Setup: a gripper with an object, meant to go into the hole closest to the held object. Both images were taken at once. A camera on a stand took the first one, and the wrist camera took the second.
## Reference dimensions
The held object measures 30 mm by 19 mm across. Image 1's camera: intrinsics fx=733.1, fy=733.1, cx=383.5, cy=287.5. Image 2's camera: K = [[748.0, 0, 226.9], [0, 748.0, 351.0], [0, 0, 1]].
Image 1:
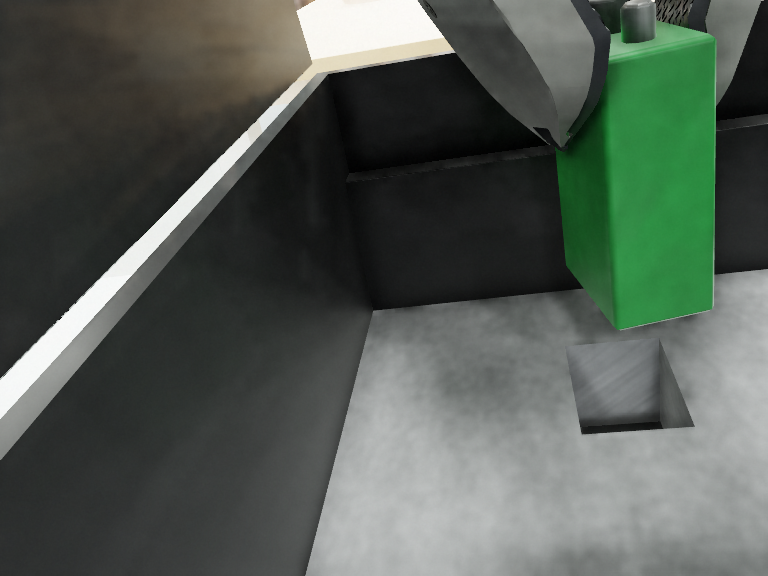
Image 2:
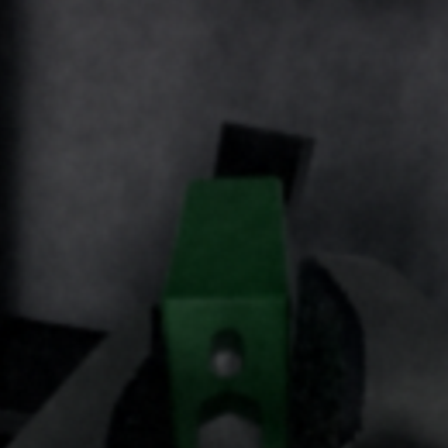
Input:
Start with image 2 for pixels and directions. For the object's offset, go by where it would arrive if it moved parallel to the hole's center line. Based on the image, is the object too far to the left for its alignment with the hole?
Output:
Yes
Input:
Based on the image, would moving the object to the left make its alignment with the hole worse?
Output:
Yes
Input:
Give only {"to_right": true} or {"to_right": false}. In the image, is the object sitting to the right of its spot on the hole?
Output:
{"to_right": false}
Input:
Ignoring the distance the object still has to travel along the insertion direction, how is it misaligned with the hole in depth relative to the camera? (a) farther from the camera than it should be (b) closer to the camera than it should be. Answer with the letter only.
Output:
a
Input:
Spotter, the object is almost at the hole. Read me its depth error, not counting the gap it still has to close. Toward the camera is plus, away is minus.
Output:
-2.6 mm
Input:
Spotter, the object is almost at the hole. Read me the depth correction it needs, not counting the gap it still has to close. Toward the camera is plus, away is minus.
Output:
+2.6 mm
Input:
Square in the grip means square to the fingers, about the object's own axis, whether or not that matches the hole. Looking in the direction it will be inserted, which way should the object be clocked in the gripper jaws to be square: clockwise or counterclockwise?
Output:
Clockwise
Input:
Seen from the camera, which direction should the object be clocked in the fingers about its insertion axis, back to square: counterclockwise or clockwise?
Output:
clockwise
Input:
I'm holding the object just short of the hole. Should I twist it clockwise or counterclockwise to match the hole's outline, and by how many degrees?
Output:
Clockwise, 12 degrees.
